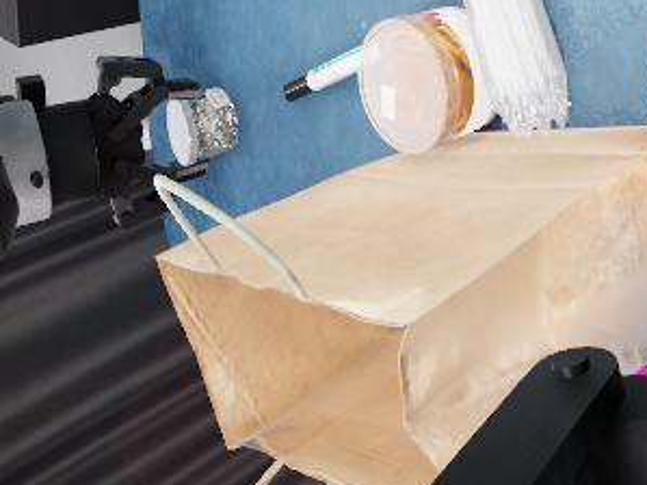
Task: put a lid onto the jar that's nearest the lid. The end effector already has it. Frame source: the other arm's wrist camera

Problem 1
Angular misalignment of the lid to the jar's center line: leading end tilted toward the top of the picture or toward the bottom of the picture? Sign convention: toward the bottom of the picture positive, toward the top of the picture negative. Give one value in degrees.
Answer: 5
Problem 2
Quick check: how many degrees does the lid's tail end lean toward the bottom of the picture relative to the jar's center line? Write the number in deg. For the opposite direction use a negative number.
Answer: -5
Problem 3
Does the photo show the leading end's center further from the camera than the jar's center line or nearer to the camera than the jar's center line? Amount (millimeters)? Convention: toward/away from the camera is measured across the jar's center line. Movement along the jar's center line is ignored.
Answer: Hard to tell from this view: probably between 7 mm nearer and 11 mm further. A closer look or another angle would help.
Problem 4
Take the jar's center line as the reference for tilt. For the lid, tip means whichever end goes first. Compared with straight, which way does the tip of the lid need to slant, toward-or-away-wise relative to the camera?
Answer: Away from the camera
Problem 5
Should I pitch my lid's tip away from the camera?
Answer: Yes.
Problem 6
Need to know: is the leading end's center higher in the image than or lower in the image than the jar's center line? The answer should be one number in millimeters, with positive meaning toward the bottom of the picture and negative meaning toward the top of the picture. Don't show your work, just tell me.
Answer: -1
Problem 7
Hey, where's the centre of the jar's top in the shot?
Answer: (194, 127)
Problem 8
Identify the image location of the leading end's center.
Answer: (186, 129)
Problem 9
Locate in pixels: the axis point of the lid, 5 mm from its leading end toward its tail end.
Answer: (181, 130)
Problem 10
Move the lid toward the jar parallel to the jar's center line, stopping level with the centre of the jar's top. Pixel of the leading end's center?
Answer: (193, 127)
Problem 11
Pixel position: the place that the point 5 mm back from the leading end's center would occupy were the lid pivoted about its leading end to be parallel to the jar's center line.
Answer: (181, 131)
